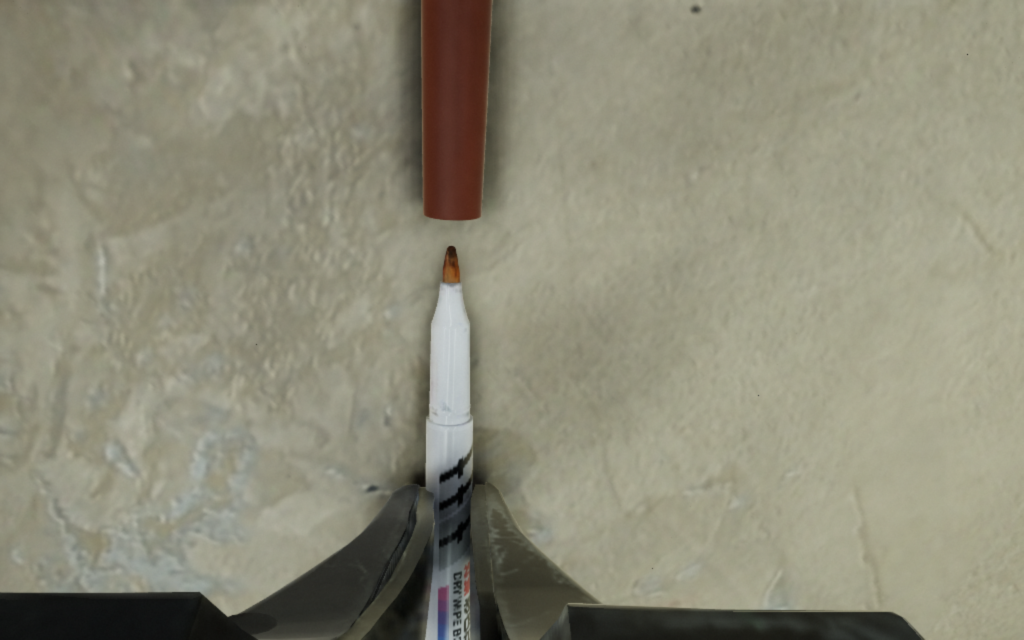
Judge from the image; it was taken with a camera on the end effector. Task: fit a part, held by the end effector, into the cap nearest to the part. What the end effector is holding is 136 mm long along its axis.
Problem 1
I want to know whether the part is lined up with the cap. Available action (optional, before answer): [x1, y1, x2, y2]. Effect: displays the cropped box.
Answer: [400, 150, 640, 390]
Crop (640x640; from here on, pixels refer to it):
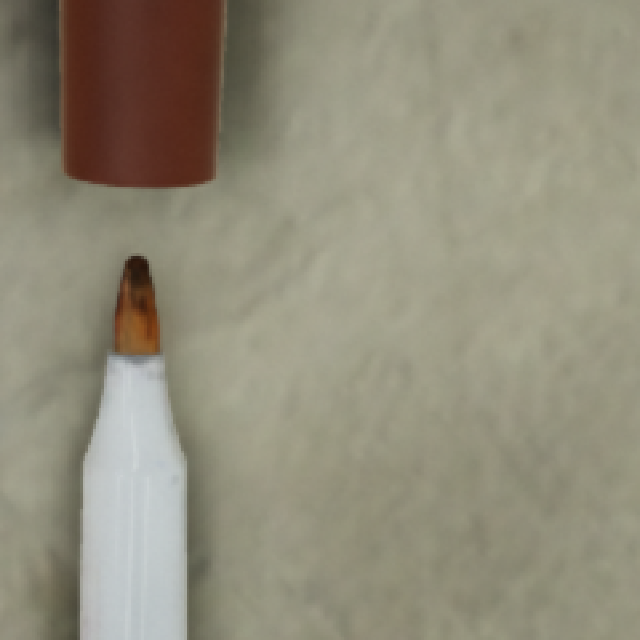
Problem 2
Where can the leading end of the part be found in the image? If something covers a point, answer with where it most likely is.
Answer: [136, 255]
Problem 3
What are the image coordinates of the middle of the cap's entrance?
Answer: [139, 174]
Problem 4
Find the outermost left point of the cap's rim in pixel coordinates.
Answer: [71, 171]
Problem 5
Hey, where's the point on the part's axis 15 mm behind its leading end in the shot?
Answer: [134, 450]
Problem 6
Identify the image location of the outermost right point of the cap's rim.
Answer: [207, 176]
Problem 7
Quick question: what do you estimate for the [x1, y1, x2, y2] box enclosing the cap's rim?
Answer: [72, 162, 206, 186]
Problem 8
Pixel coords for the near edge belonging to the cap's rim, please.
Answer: [139, 186]
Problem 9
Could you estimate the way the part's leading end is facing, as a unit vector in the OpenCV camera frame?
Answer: [0.03, -0.97, -0.22]
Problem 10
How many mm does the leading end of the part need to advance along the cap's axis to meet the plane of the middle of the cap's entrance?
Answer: 7.5 mm
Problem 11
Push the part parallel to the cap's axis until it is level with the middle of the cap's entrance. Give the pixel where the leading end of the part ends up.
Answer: [138, 156]
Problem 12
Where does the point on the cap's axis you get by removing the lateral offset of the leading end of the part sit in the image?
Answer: [137, 278]
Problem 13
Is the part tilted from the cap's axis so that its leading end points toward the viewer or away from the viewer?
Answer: away
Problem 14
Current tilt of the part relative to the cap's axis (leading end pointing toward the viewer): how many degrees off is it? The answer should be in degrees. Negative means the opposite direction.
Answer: -6
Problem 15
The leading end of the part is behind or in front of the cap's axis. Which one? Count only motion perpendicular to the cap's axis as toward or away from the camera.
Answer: behind
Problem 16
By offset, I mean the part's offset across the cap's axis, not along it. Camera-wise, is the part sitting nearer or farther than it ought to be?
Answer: farther
